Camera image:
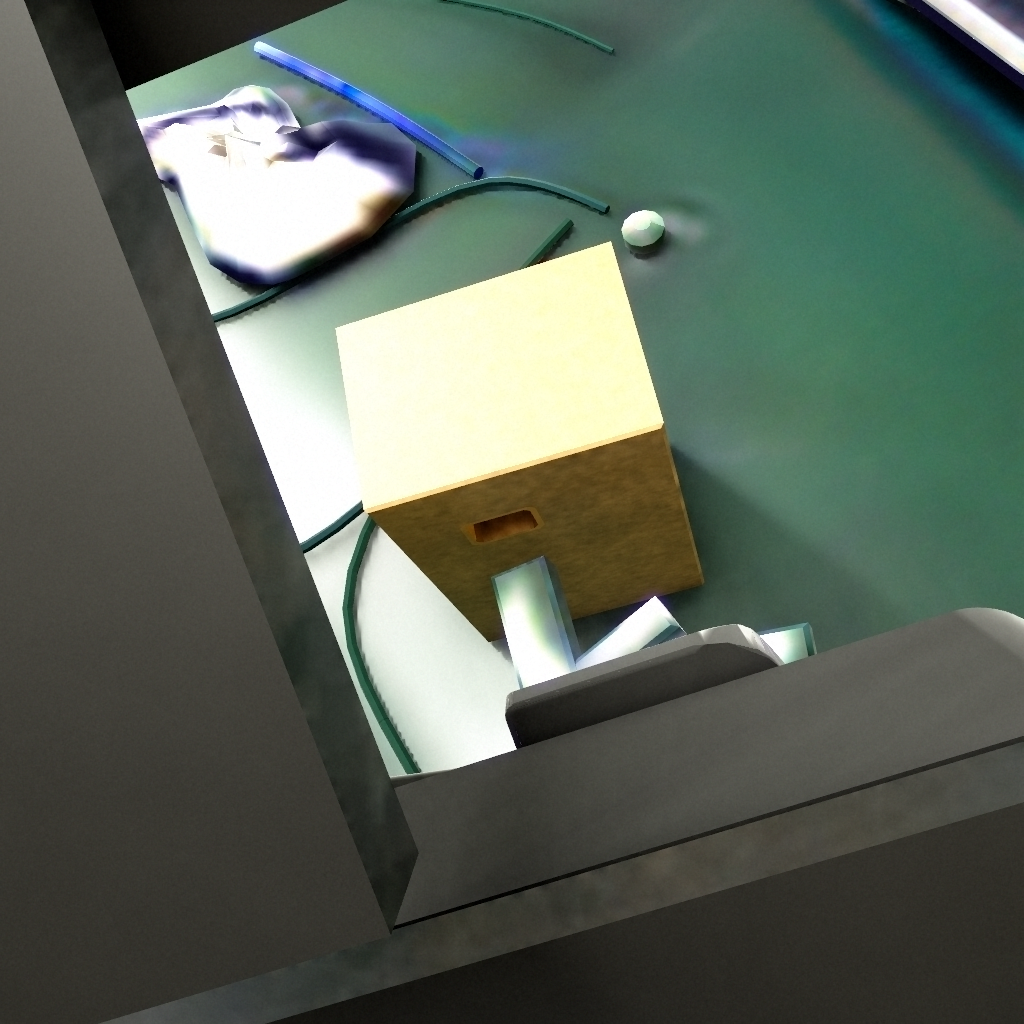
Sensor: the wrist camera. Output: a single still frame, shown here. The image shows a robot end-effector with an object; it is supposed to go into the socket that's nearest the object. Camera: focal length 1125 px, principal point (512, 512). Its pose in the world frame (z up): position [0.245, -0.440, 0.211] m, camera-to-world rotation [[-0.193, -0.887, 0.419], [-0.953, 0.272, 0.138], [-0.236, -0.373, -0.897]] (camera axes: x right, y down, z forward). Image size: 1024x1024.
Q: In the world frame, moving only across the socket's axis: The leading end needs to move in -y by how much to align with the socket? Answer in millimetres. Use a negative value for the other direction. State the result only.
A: -2

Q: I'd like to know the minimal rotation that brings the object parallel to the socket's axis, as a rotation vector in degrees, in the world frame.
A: [0, -1, 0]

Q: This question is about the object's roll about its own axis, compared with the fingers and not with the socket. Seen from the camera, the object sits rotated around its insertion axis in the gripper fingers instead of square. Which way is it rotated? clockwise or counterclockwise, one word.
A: counterclockwise

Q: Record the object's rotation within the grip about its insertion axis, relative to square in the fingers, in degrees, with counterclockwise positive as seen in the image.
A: +8°

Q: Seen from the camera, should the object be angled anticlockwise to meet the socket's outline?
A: No

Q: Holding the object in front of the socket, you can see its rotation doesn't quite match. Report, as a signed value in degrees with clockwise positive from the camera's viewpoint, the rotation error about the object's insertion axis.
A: -9 degrees

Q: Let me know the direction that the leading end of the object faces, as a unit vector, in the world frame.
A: [1.00, 0.00, -0.02]

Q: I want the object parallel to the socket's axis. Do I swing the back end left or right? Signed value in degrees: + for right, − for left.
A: 0

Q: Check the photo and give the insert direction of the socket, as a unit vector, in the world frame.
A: [1.00, 0.00, 0.00]

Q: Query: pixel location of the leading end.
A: (523, 570)

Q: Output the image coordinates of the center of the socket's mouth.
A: (503, 526)

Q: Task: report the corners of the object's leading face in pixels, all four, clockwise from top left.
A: (488, 572), (542, 553), (558, 567), (505, 585)

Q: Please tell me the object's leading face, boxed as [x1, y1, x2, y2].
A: [488, 553, 558, 585]

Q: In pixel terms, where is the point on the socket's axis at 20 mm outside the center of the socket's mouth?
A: (528, 646)

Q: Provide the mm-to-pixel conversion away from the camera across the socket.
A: 2.6

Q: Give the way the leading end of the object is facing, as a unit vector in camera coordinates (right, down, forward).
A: [-0.19, -0.88, 0.44]

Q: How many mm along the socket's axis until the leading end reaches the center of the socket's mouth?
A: 8 mm

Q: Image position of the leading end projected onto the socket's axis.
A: (512, 571)

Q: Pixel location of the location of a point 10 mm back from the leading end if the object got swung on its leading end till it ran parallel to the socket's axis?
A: (536, 630)

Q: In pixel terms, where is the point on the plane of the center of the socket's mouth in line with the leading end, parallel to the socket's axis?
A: (513, 525)
